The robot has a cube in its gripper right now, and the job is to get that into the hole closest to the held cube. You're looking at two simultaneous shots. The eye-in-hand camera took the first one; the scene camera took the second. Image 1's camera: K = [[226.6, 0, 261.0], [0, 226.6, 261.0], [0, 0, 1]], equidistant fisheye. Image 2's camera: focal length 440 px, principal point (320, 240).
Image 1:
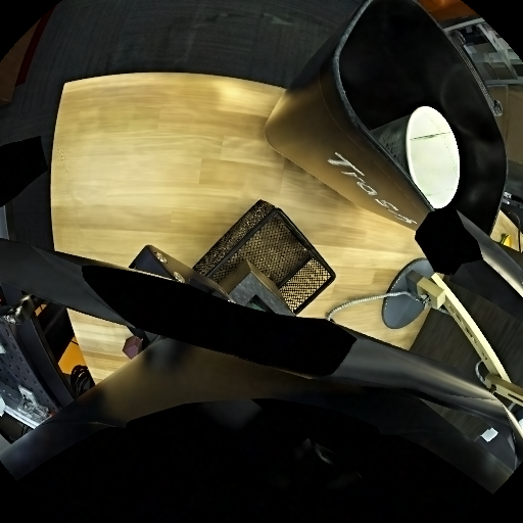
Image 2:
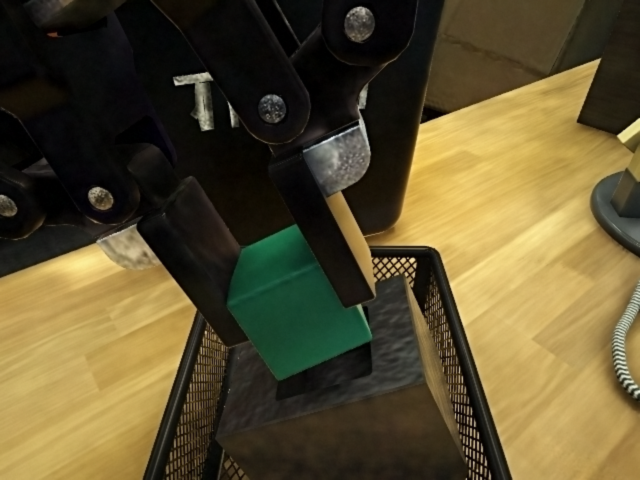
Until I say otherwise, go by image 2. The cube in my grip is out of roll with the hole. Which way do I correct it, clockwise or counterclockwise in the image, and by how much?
Clockwise, by 10°.

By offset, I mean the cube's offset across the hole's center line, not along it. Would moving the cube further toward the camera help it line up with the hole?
No

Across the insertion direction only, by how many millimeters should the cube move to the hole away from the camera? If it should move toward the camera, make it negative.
+3.5 mm

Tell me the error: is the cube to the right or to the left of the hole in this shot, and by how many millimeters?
To the right, 1.7 millimeters

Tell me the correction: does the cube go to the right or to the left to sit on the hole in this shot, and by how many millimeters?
To the left, 1.7 millimeters

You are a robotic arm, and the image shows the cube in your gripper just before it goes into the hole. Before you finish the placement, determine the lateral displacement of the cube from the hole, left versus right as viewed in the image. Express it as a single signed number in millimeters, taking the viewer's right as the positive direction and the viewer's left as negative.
+1.7 mm
